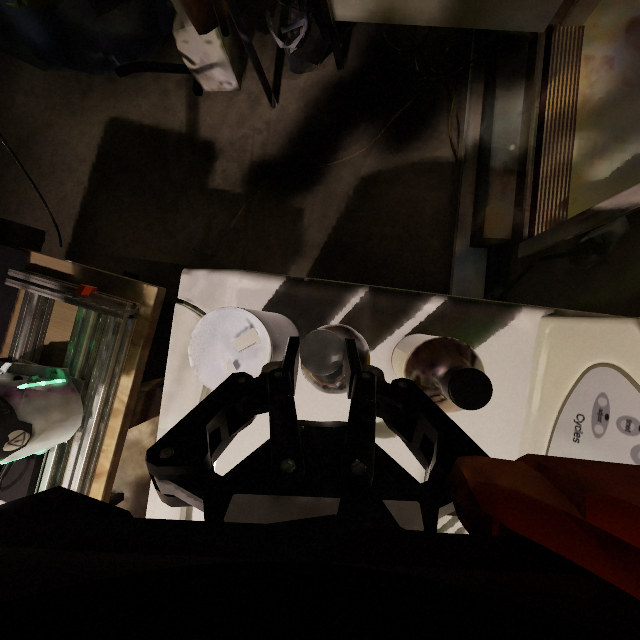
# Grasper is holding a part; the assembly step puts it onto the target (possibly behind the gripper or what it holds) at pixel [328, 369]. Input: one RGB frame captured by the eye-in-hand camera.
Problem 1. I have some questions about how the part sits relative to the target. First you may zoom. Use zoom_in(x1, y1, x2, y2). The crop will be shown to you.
zoom_in(270, 310, 380, 420)
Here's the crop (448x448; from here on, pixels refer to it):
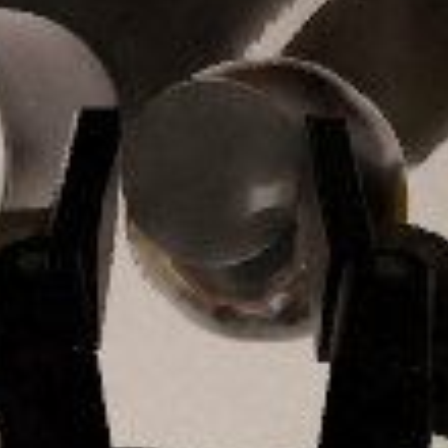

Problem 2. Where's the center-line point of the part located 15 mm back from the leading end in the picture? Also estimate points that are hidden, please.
[213, 171]

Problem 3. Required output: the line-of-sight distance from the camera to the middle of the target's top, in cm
21.2 cm

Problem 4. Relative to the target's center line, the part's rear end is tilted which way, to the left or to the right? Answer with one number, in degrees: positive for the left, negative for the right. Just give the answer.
-9

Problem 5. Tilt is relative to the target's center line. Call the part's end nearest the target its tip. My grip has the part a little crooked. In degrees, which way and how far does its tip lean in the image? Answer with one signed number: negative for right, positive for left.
9°

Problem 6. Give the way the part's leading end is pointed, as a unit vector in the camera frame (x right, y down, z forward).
[-0.03, 0.02, 1.00]

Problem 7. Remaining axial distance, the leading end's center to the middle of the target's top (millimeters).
Can't tell exactly when looking along the axis: roughly 0 to 16 mm. A look from the side would settle it.

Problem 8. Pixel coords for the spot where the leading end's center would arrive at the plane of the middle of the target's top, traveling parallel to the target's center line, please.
[214, 160]

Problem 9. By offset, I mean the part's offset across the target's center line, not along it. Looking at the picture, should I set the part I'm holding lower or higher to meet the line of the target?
lower

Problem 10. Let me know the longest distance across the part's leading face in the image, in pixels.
176

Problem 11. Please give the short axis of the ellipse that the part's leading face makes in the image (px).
173

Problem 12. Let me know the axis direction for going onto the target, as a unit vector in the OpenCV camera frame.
[0.13, 0.02, 0.99]

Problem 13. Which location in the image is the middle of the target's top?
[236, 240]

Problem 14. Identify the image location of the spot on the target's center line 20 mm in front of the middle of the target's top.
[223, 259]
